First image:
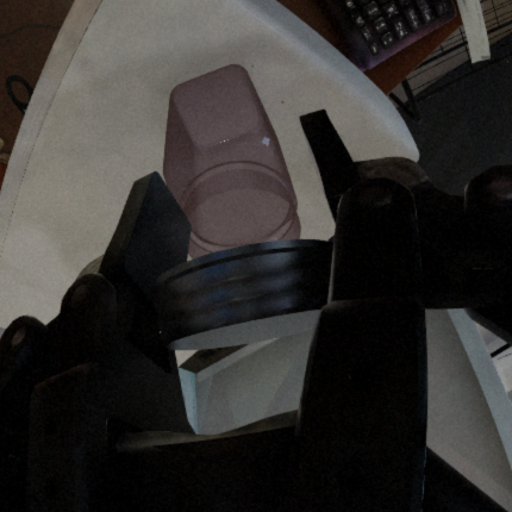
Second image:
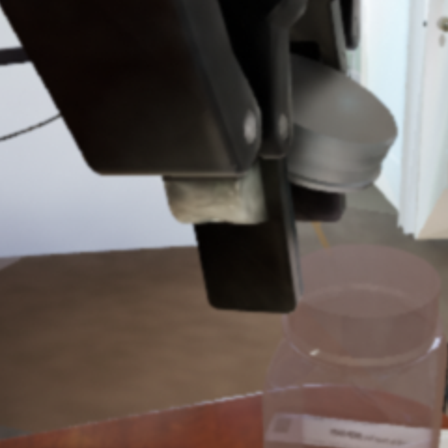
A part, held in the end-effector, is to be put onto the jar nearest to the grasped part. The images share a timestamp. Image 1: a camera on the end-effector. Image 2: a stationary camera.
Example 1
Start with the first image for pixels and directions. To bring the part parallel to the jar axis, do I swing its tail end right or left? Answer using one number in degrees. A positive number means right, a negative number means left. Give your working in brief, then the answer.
Leading end at (250,278)
10 mm back along its center line: (259,324)
If it were straight, that would be at (256,316)
The difference has a component of 2.5 px right
At about 4.91 px/mm, that's 2.5 / 4.91 = 0.5 mm
Its tail end leans asin(0.5 / 10) = 3° that way, so its leading end points left
Answer: -3

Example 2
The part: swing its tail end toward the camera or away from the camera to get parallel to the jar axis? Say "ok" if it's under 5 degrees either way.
Toward

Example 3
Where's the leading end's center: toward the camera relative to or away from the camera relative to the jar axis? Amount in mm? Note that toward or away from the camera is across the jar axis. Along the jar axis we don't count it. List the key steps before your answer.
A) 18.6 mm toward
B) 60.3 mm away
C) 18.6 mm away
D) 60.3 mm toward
The first image: leading end at (250,278), jar at (243,237)
The second image: leading end at (296,136), jar at (362,276)
Let g be the gap along the axis, d the offset away from the first image's camera, and s the offset to the right in the first image
s ≈ 0.5 mm
In the first image it looks 9.0 mm out along the axis: 0.69 g + 0.73 d = 9.0
In the second image it looks 33.1 mm out along the axis: 0.88 g - 0.22 d + 0.42 s = 33.1
Solving: g = 32.7 mm, d = -18.6 mm
Answer: A

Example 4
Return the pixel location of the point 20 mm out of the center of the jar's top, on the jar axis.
(249,287)

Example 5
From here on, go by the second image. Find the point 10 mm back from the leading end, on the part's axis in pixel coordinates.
(311,99)

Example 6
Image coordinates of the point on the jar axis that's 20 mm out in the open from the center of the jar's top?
(363,200)

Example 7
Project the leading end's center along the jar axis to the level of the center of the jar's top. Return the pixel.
(299,257)

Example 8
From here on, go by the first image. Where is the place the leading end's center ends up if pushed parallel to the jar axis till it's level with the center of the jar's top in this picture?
(238,189)

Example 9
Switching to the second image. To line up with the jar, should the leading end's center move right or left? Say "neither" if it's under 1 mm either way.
Right

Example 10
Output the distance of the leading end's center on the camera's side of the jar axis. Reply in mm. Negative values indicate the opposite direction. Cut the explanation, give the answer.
-10.0

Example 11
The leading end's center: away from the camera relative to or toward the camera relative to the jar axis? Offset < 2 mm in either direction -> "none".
Away
